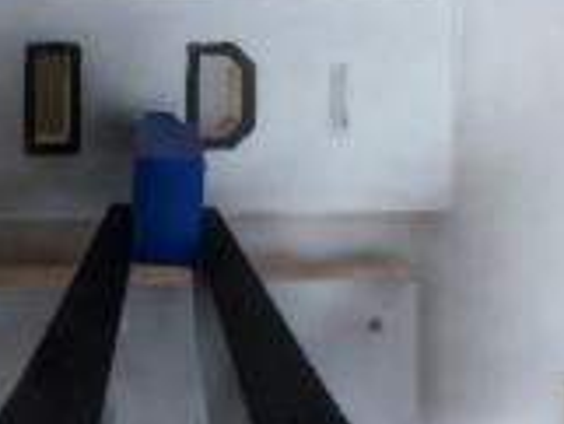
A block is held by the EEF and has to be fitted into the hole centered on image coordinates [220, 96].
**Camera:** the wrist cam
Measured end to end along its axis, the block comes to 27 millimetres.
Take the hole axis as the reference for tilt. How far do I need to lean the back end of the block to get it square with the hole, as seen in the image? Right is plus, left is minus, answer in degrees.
9°
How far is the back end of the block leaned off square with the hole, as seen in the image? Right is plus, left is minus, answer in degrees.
-9°
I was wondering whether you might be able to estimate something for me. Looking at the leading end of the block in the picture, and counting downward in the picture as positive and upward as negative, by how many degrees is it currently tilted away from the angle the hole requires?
-13°
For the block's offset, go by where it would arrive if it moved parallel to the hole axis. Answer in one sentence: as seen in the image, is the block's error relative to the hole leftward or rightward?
Its error is leftward.
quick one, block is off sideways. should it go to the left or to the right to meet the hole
to the right
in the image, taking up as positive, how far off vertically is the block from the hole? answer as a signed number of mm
-10 mm
